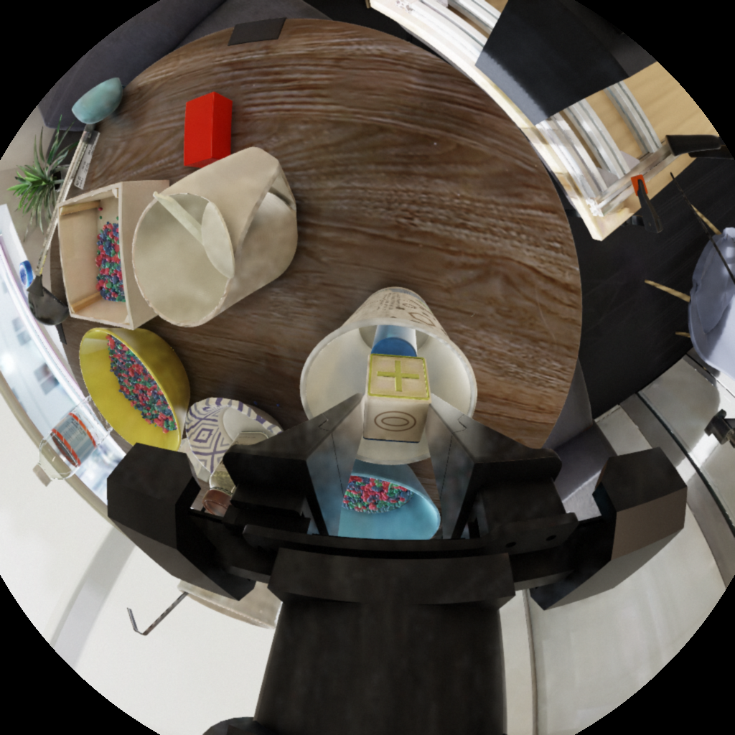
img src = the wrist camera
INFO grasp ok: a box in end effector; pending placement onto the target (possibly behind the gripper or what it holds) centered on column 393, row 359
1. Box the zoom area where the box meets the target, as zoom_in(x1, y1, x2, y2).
zoom_in(320, 270, 460, 410)
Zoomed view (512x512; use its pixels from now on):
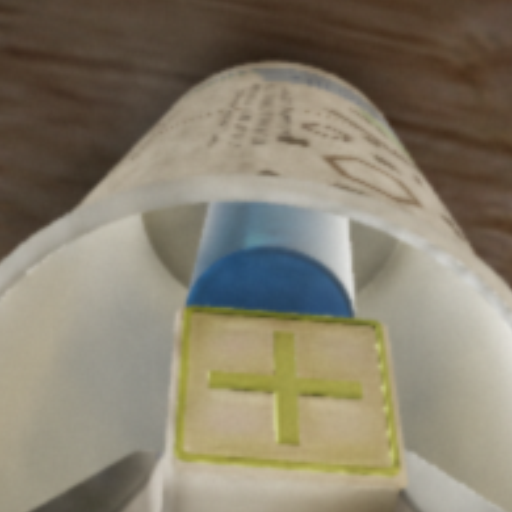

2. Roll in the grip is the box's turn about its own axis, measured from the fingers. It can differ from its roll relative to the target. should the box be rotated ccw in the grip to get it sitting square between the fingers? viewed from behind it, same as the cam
yes

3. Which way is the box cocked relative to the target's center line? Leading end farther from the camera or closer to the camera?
closer

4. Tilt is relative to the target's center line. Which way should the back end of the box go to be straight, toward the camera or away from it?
Toward the camera, by 9.5°.

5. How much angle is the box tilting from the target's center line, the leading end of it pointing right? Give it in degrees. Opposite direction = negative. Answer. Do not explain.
-2.0

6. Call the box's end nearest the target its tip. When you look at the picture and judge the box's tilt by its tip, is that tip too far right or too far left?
The tip is too far left.

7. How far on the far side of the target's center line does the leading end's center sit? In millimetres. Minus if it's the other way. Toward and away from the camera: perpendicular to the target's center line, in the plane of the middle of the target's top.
-4.6

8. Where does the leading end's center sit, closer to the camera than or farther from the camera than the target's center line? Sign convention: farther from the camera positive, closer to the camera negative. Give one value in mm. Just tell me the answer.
-4.6

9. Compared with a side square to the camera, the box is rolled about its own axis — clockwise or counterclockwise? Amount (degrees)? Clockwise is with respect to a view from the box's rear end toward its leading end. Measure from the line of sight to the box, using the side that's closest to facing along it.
clockwise, 5.2 deg
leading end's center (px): [272, 391]
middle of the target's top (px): [269, 327]
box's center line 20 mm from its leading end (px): [270, 491]
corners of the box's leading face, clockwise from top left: [177, 296], [389, 315], [354, 474], [168, 458]
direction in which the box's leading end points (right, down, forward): [0.08, -0.63, 0.77]
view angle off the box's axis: 41.2 deg
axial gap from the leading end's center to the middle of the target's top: 28.0 mm
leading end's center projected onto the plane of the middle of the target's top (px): [278, 304]
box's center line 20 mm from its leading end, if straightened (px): [266, 472]
